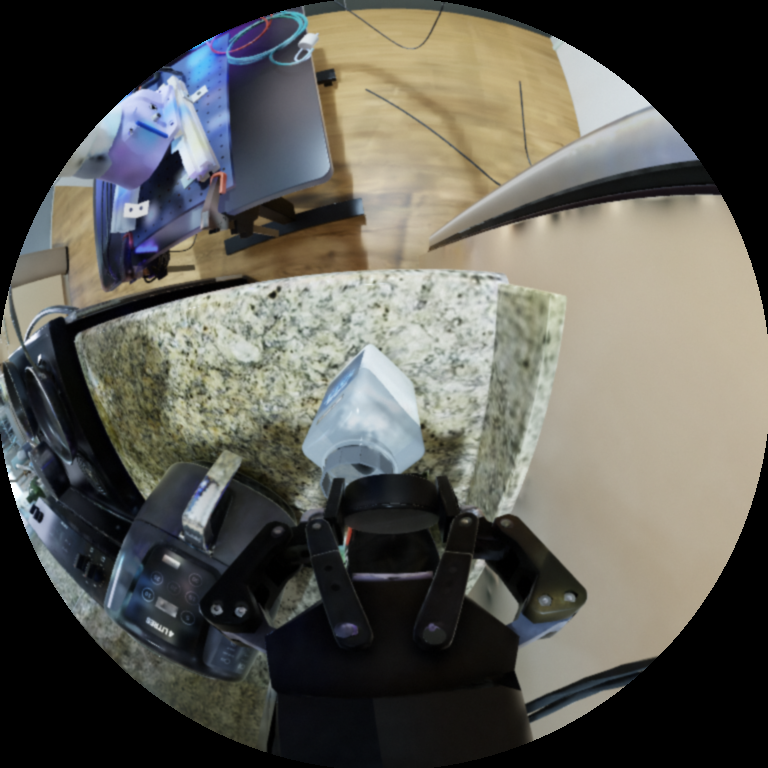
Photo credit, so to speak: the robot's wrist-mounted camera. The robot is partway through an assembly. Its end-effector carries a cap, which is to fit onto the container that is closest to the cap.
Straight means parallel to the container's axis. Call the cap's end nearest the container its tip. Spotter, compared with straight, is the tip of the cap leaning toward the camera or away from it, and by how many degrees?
Toward the camera, 19°
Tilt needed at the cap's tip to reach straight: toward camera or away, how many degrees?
Away, 19°
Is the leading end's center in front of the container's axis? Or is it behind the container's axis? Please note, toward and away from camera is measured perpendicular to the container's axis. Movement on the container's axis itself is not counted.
in front
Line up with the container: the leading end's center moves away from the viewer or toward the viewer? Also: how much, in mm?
12 mm away
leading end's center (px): (390, 493)
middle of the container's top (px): (356, 489)
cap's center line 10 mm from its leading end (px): (391, 508)
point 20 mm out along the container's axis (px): (353, 512)
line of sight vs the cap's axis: 68 deg
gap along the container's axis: 12 mm
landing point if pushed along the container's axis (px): (390, 479)
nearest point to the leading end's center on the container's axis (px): (355, 503)
